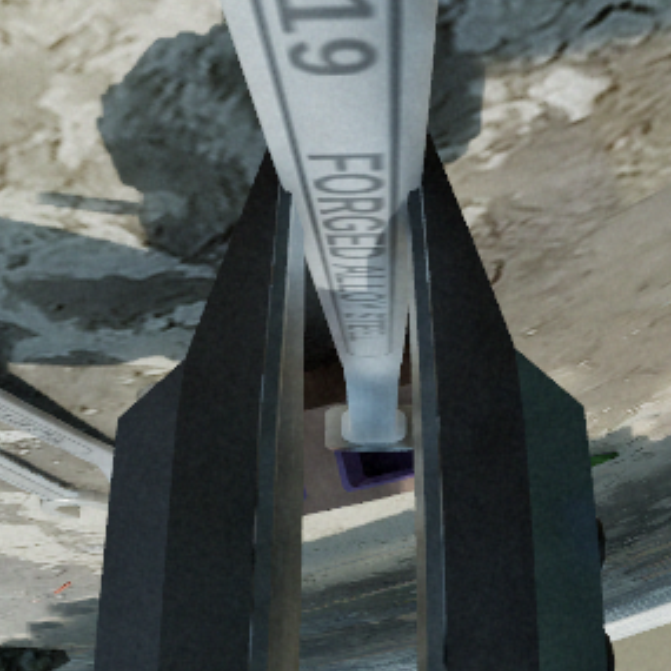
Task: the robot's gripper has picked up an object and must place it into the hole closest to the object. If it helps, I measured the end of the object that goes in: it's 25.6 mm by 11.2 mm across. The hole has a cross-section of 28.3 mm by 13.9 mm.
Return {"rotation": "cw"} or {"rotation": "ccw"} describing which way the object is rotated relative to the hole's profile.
{"rotation": "cw"}
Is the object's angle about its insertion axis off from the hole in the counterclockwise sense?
No.
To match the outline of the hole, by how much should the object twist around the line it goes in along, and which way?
Anticlockwise, 13°.
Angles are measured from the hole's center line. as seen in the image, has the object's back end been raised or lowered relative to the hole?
it's been raised.
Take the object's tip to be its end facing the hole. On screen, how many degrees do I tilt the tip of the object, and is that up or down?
7°, up
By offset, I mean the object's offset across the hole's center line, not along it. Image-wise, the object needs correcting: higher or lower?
Lower
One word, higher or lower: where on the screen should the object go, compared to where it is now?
lower
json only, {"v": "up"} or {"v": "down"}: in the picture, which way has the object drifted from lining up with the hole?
{"v": "up"}
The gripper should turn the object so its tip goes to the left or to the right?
So the tip goes to the right.
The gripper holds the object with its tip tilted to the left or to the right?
The tip is tilted to the left.
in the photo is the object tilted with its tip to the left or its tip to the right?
left
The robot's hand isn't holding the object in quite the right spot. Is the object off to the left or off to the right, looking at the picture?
It's off to the left.
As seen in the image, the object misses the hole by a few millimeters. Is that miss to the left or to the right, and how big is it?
To the left, 1.4 mm
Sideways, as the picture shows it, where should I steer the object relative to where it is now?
Further right
